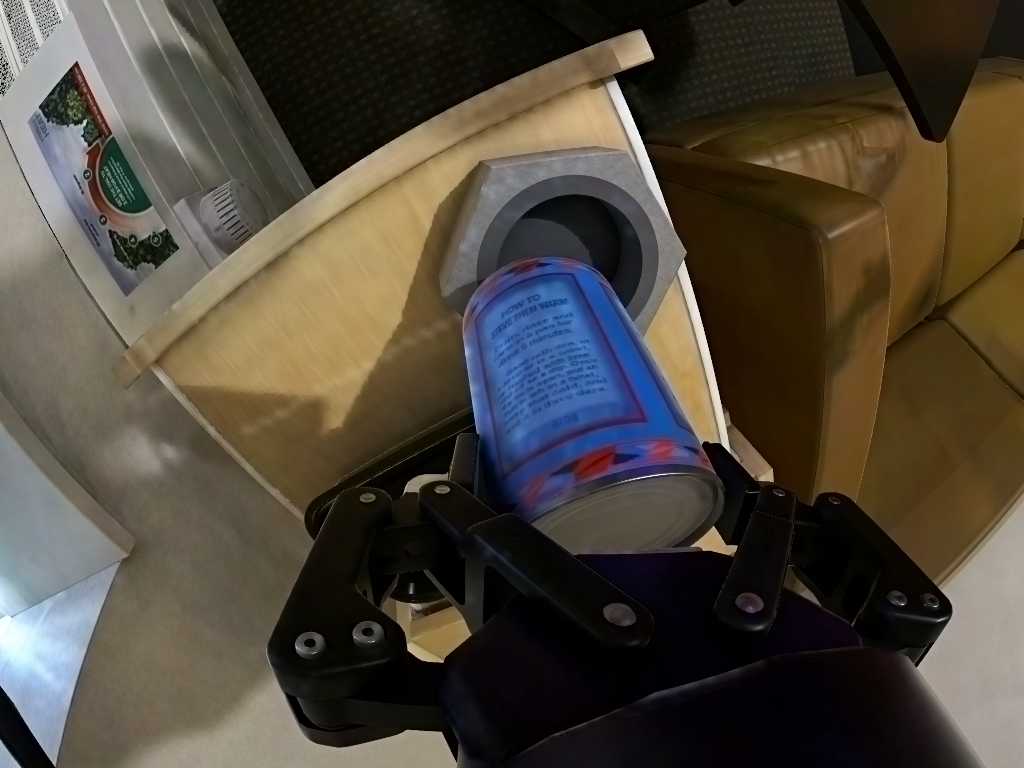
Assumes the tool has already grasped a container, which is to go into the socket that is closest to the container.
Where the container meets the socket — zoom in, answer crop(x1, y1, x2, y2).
crop(300, 0, 840, 540)
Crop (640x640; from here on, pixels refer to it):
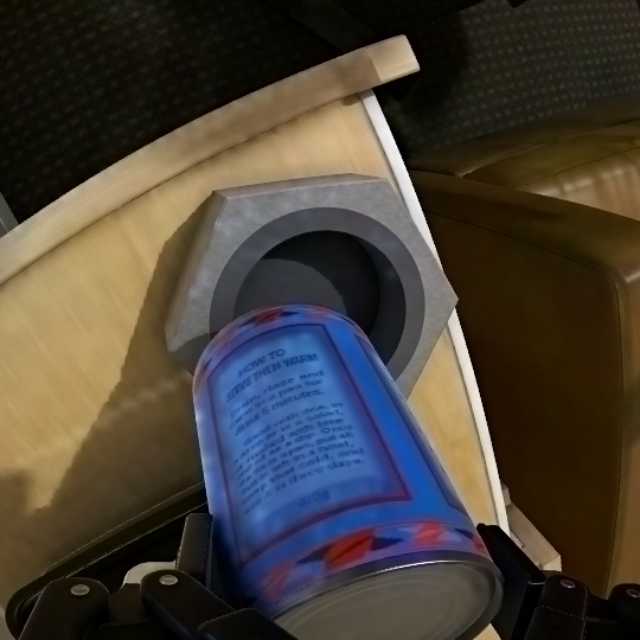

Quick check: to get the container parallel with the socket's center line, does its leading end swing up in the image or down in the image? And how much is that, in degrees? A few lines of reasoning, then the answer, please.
Leading end at (285, 383)
50 mm back along its center line: (317, 473)
If it were straight, that would be at (322, 446)
The difference has a component of 28.8 px down in the image
At about 2.63 px/mm, that's 28.8 / 2.63 = 11.0 mm
Its back end leans asin(11.0 / 50) = 13° that way, so its leading end points up in the image
Answer: Down, 13 degrees

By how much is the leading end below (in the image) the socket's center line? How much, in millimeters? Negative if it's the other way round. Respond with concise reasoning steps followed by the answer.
Leading end at (285, 383), socket at (323, 320)
Gap along the axis ≈ 24.8 mm
Pushed straight in, it lands at (271, 360)
Its miss has a component of 37.3 px down in the image
Scale that way ≈ 2.16 px/mm
Offset = 37.3 / 2.16 = 17.3 mm
Answer: +17.3

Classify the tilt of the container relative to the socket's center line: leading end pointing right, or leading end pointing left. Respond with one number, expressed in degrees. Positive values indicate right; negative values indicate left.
+1

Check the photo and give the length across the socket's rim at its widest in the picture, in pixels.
180 px

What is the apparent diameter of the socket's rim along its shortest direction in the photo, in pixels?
164 px

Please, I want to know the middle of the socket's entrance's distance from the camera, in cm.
23.8 cm

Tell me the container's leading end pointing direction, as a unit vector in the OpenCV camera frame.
[-0.17, -0.69, 0.70]
